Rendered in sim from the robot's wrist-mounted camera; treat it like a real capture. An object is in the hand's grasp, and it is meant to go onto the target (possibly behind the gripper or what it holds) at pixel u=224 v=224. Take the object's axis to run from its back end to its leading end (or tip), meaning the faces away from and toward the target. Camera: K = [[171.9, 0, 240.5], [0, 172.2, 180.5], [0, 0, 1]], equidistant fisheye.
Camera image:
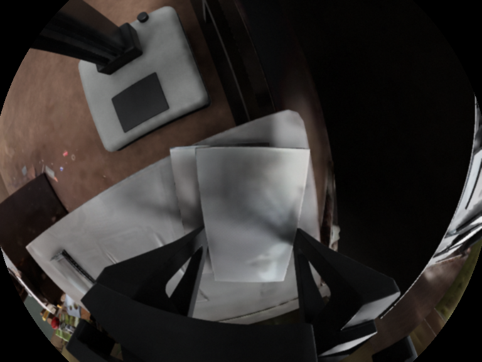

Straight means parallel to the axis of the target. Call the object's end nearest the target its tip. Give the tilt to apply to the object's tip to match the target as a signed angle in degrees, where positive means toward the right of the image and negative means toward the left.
-10°
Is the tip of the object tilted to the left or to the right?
The tip is tilted to the right.
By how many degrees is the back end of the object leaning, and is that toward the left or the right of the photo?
10°, toward the left.
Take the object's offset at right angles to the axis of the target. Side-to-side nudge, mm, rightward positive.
-17 mm
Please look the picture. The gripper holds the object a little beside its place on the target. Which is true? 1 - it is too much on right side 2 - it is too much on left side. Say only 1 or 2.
1
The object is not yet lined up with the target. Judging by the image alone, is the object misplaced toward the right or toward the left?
Toward the right
